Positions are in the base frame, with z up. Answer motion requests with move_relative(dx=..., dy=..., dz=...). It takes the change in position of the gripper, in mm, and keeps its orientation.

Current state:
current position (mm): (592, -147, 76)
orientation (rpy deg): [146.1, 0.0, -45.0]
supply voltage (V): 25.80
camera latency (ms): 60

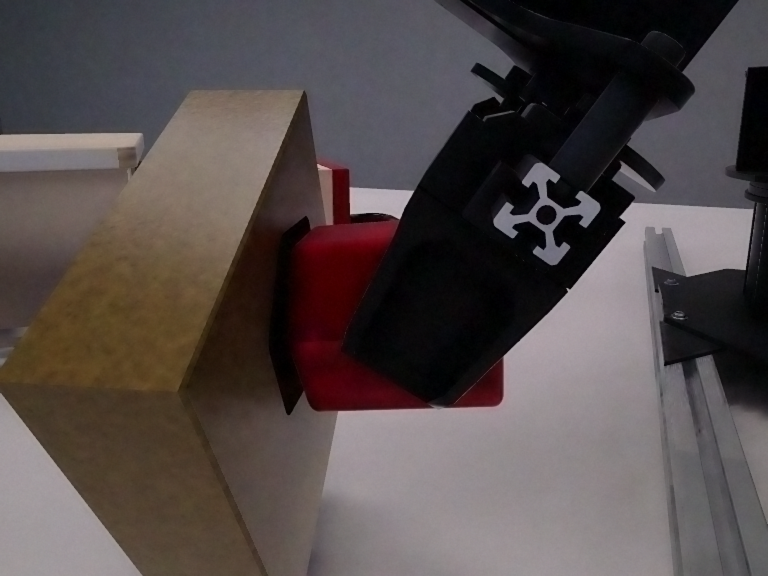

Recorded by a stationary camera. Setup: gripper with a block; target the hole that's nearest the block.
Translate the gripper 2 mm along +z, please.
move_relative(dx=0, dy=0, dz=2)
